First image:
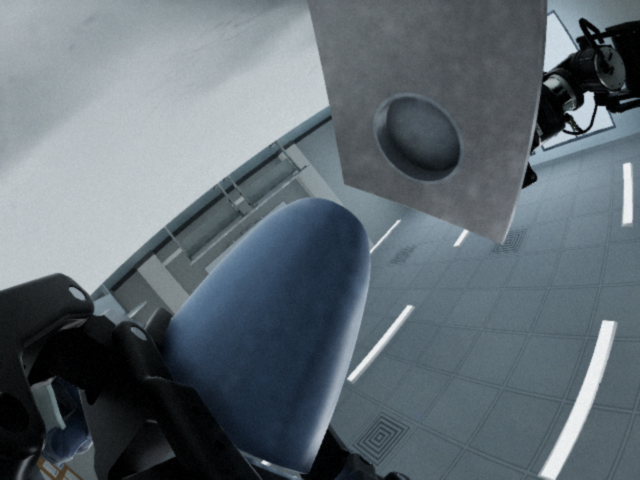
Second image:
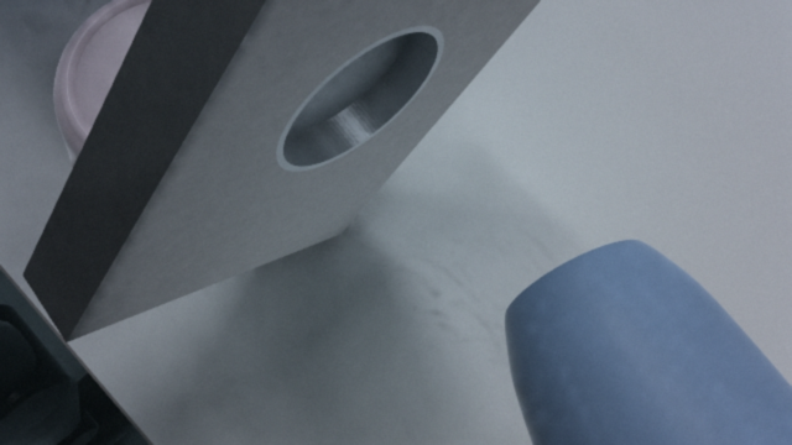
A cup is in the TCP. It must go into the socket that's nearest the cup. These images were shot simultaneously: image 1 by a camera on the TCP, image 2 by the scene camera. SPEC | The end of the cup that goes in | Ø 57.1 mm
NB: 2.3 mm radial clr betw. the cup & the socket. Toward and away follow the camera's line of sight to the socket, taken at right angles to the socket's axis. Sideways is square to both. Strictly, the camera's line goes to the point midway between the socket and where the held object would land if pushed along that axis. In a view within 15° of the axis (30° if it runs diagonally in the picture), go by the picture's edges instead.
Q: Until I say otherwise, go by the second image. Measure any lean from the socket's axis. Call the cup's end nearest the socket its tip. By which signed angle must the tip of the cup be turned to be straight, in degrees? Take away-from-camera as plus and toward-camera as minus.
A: -15°
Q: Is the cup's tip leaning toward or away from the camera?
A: It's leaning away from the camera.
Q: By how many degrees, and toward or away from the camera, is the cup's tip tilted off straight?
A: 15 degrees, away from the camera.
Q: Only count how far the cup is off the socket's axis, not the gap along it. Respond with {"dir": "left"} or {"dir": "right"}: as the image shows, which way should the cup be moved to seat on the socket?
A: {"dir": "left"}
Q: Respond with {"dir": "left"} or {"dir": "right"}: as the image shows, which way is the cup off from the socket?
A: {"dir": "right"}
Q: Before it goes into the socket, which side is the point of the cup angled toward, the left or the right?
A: It's angled toward the right.
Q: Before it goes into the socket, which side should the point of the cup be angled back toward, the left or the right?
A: It should be angled back toward the left.
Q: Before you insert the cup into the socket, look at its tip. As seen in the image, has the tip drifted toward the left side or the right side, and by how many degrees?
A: The right side, 10 degrees
